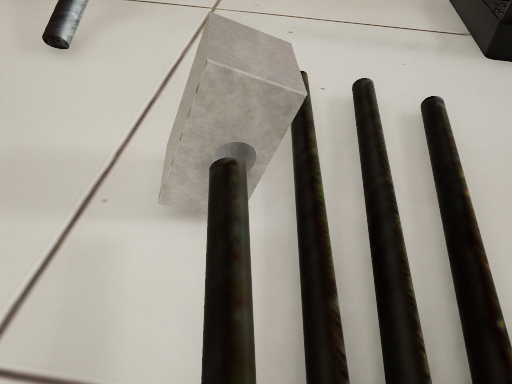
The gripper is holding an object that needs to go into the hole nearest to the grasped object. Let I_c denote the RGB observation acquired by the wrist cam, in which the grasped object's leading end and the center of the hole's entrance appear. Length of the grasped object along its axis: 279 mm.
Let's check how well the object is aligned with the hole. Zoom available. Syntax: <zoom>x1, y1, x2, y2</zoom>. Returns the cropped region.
<zoom>130, 100, 360, 330</zoom>
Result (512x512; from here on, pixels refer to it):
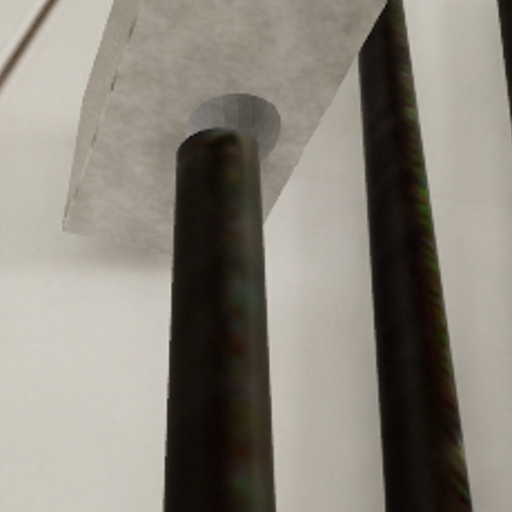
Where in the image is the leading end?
(219, 157)
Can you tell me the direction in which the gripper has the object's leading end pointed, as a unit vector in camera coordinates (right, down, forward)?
[-0.05, -0.75, 0.66]
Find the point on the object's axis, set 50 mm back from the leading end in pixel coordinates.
(220, 360)
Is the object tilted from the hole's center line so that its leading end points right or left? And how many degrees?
right, 1°
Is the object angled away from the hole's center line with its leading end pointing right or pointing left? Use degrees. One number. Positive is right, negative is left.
1
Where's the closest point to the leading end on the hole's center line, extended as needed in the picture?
(237, 176)
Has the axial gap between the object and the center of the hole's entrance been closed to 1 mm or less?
no
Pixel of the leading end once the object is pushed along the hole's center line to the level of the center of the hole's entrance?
(218, 112)
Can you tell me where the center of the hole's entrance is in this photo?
(234, 131)
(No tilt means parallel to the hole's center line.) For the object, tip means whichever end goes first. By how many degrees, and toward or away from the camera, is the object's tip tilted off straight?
5 degrees, toward the camera.
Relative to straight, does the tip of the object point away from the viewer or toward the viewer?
toward
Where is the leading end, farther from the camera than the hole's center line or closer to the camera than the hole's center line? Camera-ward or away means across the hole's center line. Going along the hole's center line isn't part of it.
closer
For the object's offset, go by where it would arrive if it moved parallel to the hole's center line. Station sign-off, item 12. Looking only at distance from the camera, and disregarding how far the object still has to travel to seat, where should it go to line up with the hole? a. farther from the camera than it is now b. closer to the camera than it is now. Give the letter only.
a
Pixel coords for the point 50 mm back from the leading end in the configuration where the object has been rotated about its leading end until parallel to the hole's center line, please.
(224, 346)
